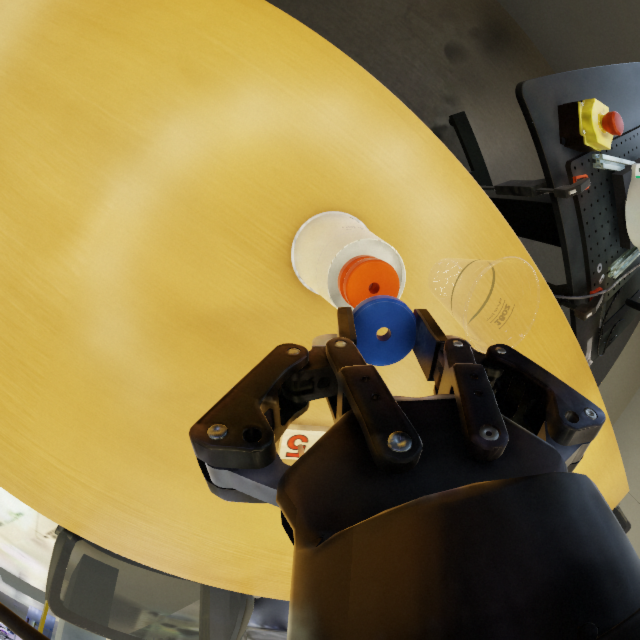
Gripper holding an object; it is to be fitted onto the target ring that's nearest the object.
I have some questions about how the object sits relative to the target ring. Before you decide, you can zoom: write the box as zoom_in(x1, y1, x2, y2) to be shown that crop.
zoom_in(280, 230, 440, 390)
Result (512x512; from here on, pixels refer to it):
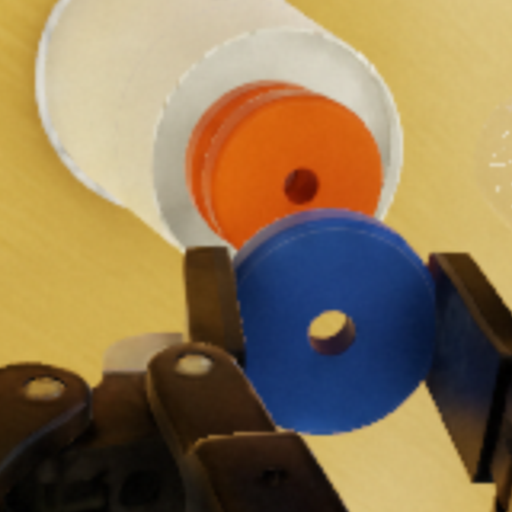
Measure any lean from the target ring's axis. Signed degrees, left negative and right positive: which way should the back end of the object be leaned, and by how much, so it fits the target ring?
+11°
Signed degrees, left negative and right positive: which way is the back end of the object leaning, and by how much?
-11°
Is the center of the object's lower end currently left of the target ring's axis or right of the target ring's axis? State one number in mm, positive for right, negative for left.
-10
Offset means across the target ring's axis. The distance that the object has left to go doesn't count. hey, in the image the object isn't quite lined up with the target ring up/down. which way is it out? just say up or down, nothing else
down
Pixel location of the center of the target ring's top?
(301,186)
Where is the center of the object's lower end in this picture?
(322,313)
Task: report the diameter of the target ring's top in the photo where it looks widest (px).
180 px
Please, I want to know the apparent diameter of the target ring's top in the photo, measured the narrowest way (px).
163 px
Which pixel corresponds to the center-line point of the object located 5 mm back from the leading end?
(327,323)
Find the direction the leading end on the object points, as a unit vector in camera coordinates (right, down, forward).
[0.01, -0.31, 0.95]
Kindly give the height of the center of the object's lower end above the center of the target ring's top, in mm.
40 mm
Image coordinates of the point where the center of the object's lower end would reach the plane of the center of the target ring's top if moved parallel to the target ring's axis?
(254,239)
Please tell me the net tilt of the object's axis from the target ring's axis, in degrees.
11°
